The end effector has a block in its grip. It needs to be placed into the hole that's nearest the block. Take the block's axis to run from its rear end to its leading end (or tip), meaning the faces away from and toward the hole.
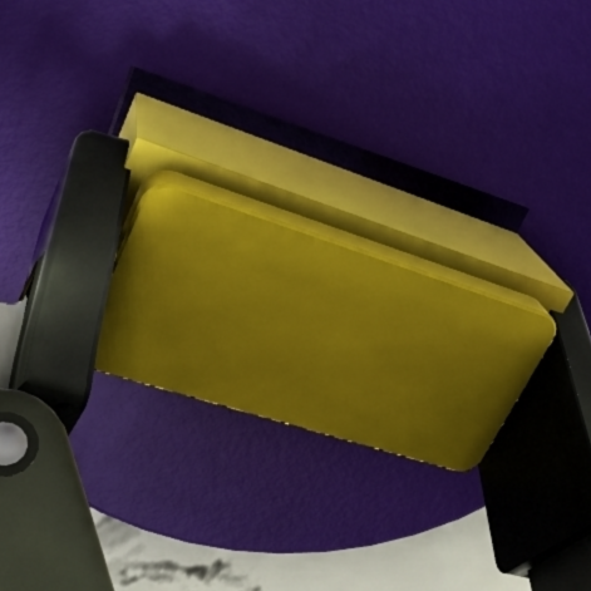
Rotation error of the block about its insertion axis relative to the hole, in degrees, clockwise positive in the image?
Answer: +3
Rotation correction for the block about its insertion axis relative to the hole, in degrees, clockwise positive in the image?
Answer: -3
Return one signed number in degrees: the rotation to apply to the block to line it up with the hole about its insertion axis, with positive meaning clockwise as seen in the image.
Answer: -3
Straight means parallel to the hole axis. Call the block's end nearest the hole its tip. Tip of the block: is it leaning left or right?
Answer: Left.
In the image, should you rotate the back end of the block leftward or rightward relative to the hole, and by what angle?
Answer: Leftward, 7°
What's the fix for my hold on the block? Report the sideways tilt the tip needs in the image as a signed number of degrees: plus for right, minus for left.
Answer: 7°
